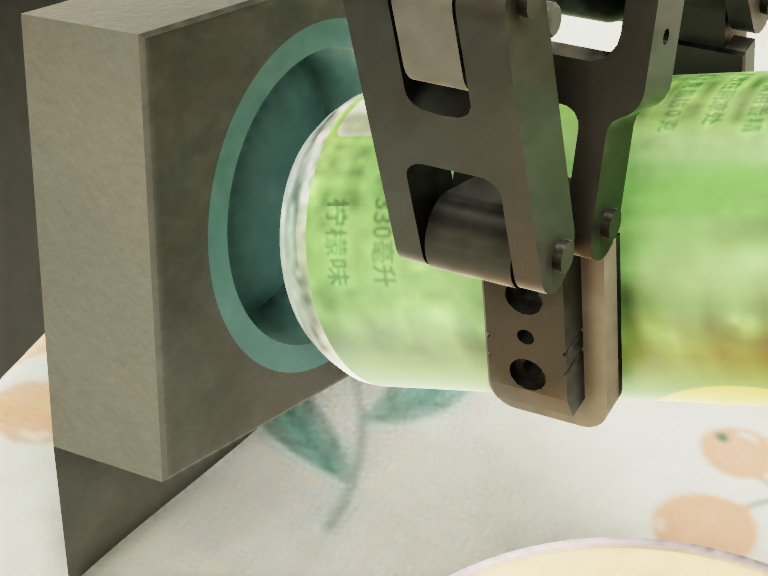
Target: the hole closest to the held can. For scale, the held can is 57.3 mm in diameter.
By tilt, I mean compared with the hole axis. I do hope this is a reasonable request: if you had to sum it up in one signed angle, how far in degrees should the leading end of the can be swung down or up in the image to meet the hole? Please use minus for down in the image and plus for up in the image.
+11°
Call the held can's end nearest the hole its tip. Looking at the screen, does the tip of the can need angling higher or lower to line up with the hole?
Higher
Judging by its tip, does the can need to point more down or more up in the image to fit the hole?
up
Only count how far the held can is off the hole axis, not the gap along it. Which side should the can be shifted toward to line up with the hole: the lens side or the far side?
the lens side
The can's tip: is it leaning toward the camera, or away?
away
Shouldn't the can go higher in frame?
Yes
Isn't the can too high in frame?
No
